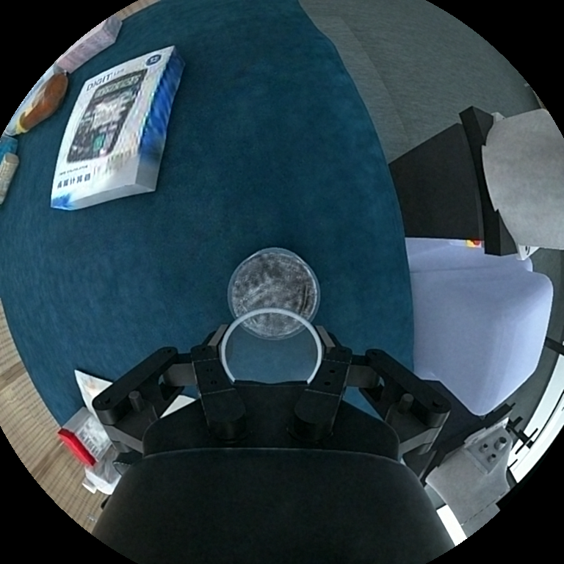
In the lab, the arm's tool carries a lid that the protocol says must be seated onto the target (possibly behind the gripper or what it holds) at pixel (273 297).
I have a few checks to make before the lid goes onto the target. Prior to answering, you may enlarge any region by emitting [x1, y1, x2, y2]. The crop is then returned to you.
[160, 190, 410, 440]
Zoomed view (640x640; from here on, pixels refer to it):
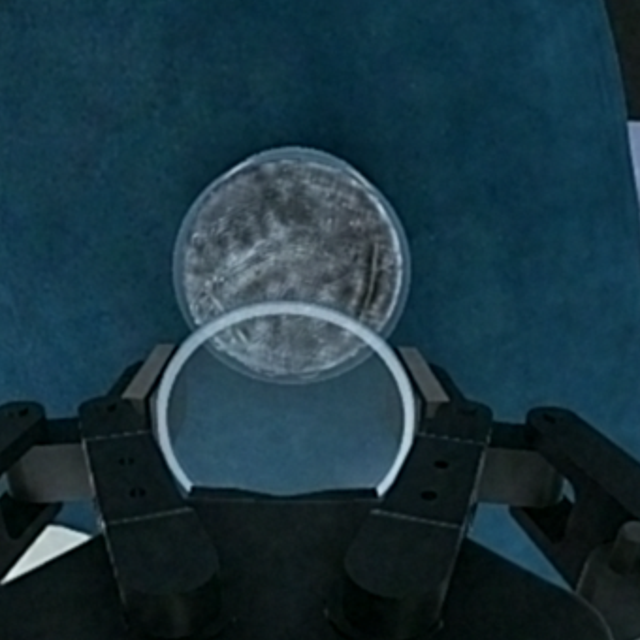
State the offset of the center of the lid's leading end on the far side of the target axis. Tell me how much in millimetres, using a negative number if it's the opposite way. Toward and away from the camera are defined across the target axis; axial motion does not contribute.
+31.5
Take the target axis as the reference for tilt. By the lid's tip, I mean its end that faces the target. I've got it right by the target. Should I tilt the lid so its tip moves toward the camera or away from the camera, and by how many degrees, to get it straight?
Tip toward the camera, 5°
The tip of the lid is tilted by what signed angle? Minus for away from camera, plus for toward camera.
-5°
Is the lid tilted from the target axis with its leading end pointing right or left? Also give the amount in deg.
left, 1 degree
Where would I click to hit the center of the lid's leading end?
(285, 416)
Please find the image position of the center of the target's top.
(291, 276)
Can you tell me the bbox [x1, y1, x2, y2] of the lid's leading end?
[162, 296, 409, 516]
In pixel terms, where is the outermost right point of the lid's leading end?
(408, 420)
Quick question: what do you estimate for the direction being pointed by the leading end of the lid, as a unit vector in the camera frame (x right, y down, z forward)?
[-0.03, -0.11, 0.99]
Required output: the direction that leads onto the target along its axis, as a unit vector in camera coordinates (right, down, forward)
[-0.02, -0.19, 0.98]
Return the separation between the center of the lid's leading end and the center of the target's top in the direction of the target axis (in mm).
11.4 mm
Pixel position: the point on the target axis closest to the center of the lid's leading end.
(290, 289)
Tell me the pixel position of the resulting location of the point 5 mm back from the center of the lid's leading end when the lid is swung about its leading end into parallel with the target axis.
(285, 426)
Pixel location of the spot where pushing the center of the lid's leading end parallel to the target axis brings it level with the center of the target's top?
(286, 394)
